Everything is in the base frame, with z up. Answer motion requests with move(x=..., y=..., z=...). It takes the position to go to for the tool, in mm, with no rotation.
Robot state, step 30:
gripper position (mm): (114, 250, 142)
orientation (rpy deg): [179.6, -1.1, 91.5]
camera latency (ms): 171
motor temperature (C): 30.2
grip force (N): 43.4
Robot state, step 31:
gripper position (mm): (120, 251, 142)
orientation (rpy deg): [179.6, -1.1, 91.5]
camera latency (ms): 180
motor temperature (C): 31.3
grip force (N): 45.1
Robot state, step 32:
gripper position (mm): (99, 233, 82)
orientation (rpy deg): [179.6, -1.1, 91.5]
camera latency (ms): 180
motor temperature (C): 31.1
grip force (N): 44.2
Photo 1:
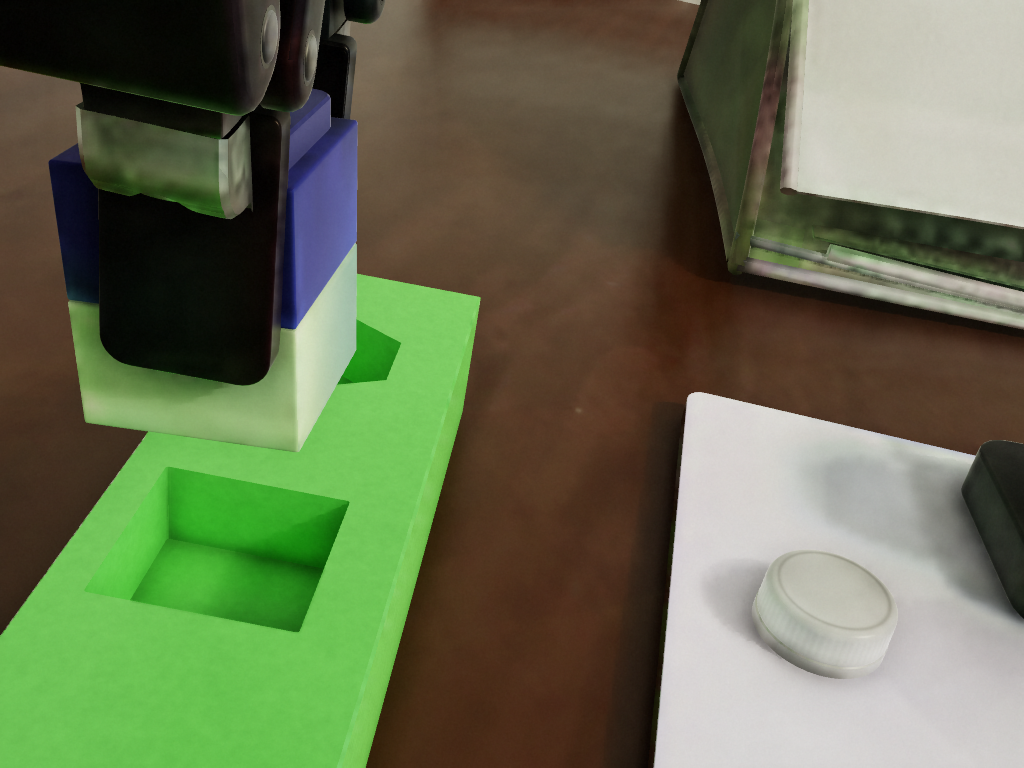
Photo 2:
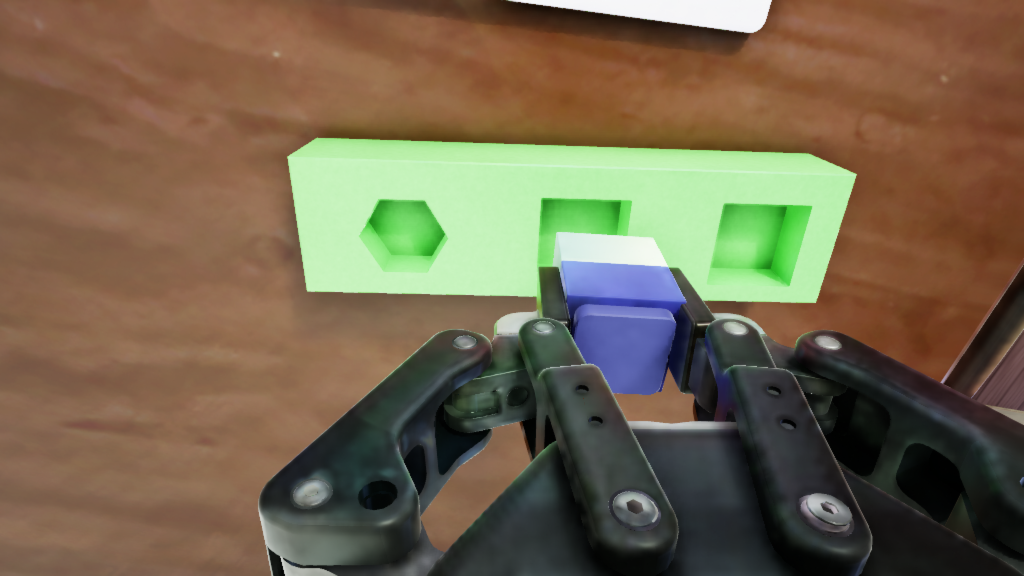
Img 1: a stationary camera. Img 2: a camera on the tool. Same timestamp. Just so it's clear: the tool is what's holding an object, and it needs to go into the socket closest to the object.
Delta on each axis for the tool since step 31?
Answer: (-21, -18, -60)
